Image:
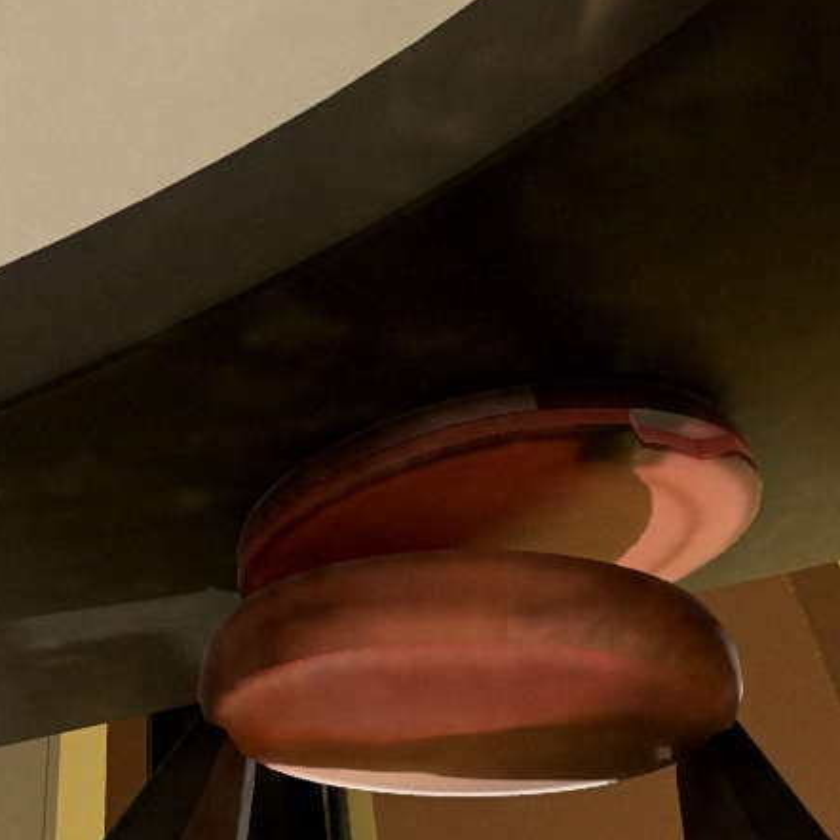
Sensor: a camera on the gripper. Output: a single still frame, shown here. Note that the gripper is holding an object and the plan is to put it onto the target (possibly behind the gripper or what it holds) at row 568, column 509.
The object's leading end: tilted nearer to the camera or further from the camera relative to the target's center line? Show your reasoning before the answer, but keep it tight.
If it were straight, the object would be seen about 73° from end-on
It's seen about 70° from end-on
Its tail end leans 73 - 70 = 3° nearer to the camera, so its leading end points further from the camera
=> further
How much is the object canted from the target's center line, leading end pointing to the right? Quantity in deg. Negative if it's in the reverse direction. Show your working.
Leading end at (466, 638)
10 mm back along its center line: (467, 731)
If it were straight, that would be at (485, 731)
The difference has a component of 17.5 px to the left
At about 9.32 px/mm, that's 17.5 / 9.32 = 1.9 mm
Its tail end leans asin(1.9 / 10) = 11° that way, so its leading end points to the right
=> 11
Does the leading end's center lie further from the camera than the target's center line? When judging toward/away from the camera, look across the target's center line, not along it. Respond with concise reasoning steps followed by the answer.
Leading end at (466, 638), target at (509, 568)
Gap along the axis ≈ 8.7 mm
Pushed straight on, it lands at (452, 565)
Its miss has a component of 15.4 px nearer to the camera
Scale that way ≈ 2.96 px/mm
Offset = 15.4 / 2.96 = 5.2 mm
=> no
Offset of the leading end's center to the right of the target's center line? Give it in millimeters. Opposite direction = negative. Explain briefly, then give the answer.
Leading end at (466, 638), target at (509, 568)
Gap along the axis ≈ 8.7 mm
Pushed straight on, it lands at (452, 565)
Its miss has a component of 54.7 px to the left
Scale that way ≈ 8.23 px/mm
Offset = 54.7 / 8.23 = 6.6 mm
=> -6.6
